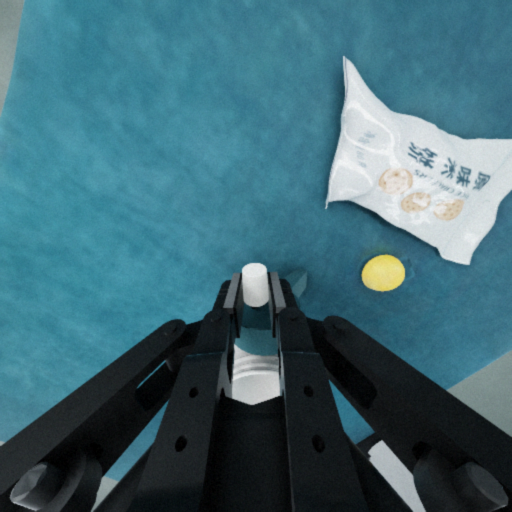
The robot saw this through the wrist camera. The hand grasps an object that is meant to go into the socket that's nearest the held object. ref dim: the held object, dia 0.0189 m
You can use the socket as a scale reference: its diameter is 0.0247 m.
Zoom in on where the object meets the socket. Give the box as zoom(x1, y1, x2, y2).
zoom(180, 260, 320, 400)
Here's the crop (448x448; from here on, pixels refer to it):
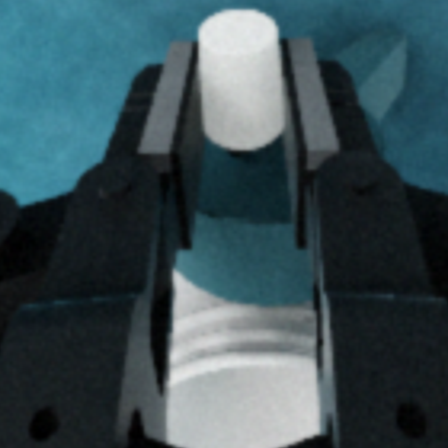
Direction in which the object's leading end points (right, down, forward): [0.05, 0.86, 0.51]
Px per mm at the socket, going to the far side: 2.2
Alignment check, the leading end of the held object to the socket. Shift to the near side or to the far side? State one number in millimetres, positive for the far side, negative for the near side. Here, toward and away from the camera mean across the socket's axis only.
16
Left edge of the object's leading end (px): [202, 120]
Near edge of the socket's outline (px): [268, 164]
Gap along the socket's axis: 15 mm
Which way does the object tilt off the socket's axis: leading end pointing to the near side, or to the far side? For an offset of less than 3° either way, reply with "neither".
Far side
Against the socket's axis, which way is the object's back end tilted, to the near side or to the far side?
Near side
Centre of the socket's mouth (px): [265, 134]
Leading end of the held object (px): [243, 118]
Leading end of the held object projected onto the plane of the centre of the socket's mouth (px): [247, 174]
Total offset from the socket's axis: 17 mm
